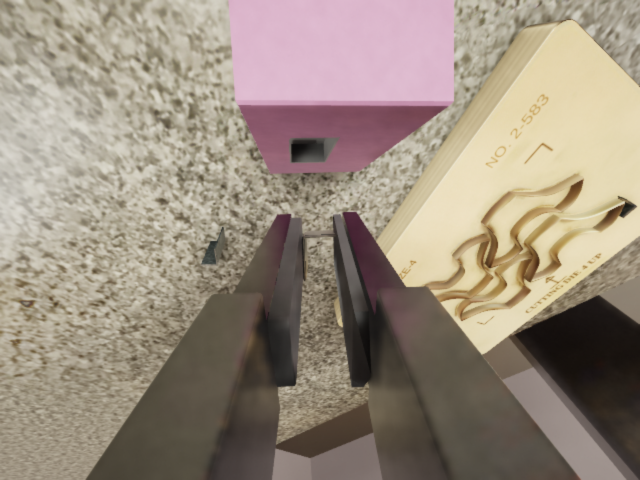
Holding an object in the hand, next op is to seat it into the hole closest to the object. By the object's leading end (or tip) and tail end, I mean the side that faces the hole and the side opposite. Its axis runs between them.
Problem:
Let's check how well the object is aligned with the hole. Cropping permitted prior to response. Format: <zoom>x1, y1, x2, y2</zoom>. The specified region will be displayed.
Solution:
<zoom>200, 10, 520, 330</zoom>
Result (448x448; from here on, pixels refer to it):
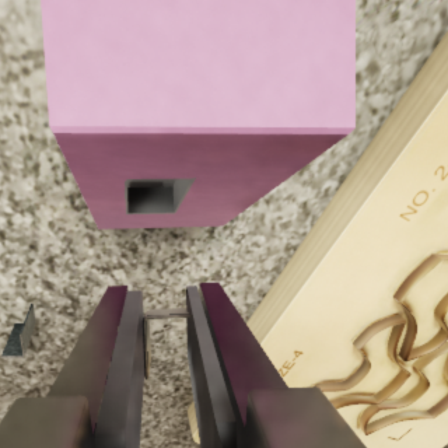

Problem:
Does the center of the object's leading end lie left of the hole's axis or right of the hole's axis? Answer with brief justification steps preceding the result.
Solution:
Leading end at (165, 311), hole at (154, 199)
Gap along the axis ≈ 26.8 mm
Pushed straight in, it lands at (160, 184)
Its miss has a component of 5.9 px right
Scale that way ≈ 4.4 px/mm
Offset = 5.9 / 4.4 = 1.3 mm
So: right

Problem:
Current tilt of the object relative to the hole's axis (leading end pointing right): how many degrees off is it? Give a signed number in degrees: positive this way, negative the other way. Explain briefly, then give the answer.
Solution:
Leading end at (165, 311)
10 mm back along its center line: (167, 356)
If it were straight, that would be at (167, 356)
The difference has a component of 0.3 px left
At about 4.55 px/mm, that's 0.3 / 4.55 = 0.1 mm
Its tail end leans asin(0.1 / 10) = 1° that way, so its leading end points right
So: 1

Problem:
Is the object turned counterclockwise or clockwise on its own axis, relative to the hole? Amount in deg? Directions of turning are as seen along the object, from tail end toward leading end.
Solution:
counterclockwise, 4°

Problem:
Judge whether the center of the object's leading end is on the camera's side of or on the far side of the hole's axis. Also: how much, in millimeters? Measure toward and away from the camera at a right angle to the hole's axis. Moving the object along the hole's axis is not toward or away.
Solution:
camera's side, 11.6 mm

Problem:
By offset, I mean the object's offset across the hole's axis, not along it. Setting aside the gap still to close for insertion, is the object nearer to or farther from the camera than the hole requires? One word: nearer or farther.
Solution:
nearer

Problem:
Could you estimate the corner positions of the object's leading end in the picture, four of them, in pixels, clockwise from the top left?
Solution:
(145, 309), (183, 308), (193, 313), (141, 315)

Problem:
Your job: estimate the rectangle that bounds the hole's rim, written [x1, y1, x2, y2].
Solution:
[127, 180, 191, 213]

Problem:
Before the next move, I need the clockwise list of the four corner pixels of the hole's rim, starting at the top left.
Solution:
(127, 181), (191, 180), (174, 212), (128, 213)

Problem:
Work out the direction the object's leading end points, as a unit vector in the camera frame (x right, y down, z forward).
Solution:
[-0.04, -1.00, -0.08]
